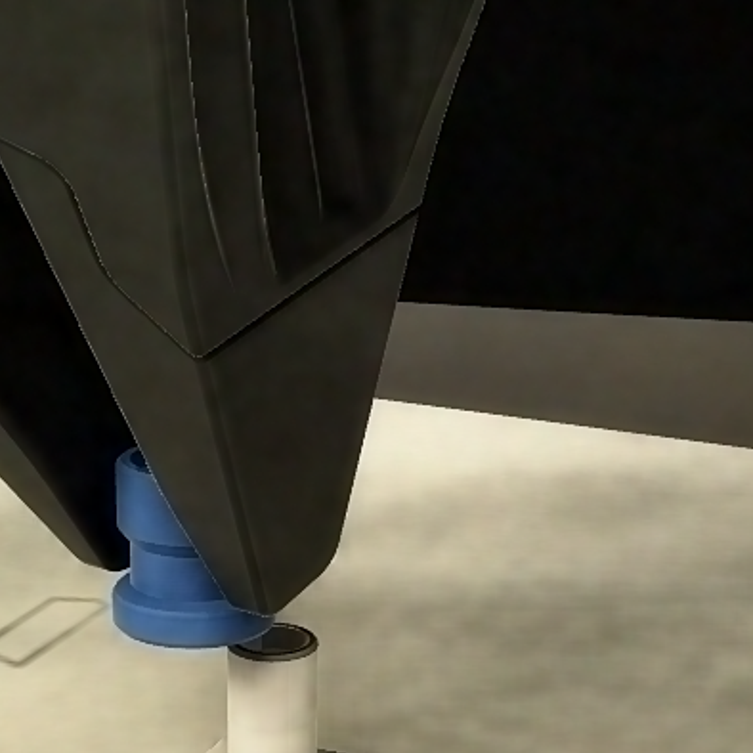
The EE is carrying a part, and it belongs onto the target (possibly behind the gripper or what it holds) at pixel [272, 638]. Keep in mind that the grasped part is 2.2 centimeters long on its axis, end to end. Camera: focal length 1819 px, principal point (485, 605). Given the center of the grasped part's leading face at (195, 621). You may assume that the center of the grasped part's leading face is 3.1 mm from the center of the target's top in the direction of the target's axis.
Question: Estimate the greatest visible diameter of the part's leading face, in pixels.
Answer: 164 px
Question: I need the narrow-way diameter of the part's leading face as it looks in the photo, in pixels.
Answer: 57 px
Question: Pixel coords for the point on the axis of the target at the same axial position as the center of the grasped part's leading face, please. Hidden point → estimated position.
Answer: (272, 606)
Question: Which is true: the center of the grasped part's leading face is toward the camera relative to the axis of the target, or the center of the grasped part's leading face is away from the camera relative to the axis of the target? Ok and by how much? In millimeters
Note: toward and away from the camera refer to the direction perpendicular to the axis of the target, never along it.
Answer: toward, 3.3 mm
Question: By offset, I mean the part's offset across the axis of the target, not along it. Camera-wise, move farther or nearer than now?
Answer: Farther
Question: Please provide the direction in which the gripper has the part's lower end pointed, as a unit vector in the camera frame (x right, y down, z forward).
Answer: [-0.05, 0.94, 0.34]
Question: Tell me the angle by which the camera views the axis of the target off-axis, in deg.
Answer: 67°
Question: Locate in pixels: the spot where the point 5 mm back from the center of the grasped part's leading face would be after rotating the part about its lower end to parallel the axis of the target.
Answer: (194, 568)
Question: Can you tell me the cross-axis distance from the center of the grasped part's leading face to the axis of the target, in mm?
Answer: 7.7 mm
